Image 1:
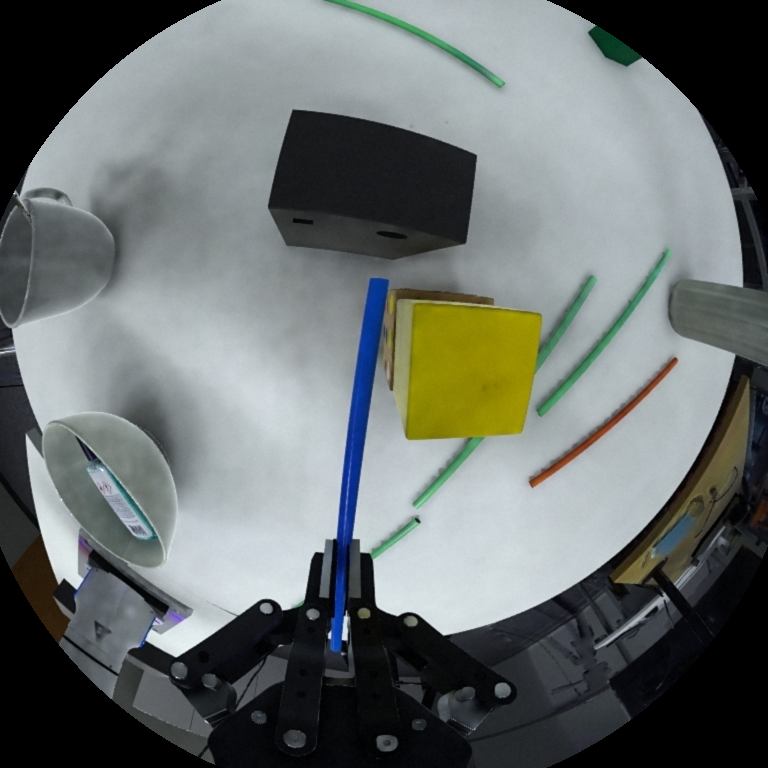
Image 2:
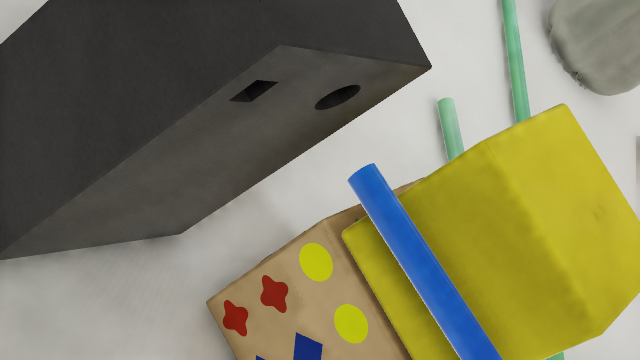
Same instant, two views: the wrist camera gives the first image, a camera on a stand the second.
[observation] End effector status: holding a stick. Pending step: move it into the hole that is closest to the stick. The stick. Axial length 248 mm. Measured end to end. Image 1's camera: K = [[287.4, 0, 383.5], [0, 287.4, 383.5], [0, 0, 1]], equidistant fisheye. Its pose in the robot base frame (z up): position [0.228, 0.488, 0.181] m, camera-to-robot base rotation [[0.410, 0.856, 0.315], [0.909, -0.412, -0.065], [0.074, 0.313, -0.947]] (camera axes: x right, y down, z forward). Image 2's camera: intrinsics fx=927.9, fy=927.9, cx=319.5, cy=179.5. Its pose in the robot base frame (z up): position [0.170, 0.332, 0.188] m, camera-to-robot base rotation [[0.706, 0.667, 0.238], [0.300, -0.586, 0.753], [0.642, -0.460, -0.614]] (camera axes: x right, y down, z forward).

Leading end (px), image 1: x=379, y=279
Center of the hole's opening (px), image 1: x=392, y=235
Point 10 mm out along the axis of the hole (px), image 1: x=388, y=259
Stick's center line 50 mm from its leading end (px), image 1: x=362, y=400
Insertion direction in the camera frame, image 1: [0.15, -0.94, -0.30]
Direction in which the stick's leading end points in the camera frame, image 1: [0.14, -0.98, -0.16]
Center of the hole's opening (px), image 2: x=337, y=97
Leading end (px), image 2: x=360, y=172
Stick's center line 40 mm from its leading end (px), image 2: x=457, y=319
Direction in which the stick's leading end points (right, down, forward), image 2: [-0.51, -0.81, 0.29]
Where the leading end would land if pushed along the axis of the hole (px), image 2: x=325, y=103
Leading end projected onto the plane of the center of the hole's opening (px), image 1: x=386, y=235
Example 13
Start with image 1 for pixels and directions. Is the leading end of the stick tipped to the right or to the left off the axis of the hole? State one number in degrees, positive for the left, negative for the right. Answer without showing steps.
0
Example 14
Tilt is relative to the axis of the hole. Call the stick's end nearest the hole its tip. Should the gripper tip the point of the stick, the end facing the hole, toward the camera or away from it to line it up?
Toward the camera
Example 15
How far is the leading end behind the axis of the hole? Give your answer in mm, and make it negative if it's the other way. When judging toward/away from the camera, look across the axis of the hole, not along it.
2
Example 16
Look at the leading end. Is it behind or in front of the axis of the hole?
Behind
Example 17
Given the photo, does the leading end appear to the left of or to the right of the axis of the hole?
Left
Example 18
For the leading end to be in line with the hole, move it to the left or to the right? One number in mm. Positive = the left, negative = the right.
-2
